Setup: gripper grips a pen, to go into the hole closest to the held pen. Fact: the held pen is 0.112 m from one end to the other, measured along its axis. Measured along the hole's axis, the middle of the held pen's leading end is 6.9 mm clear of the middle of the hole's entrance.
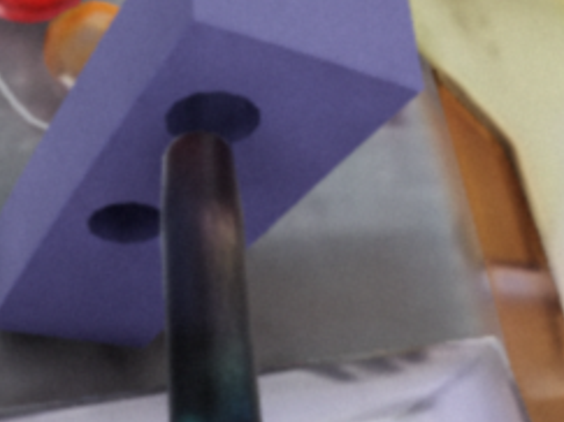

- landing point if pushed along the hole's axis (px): (196, 103)
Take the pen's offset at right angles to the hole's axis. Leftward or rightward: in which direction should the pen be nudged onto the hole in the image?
Rightward
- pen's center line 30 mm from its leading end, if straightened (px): (205, 335)
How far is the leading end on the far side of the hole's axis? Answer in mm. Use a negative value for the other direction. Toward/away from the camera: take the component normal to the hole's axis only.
-4.4
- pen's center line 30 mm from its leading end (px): (209, 335)
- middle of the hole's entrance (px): (212, 120)
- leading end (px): (197, 141)
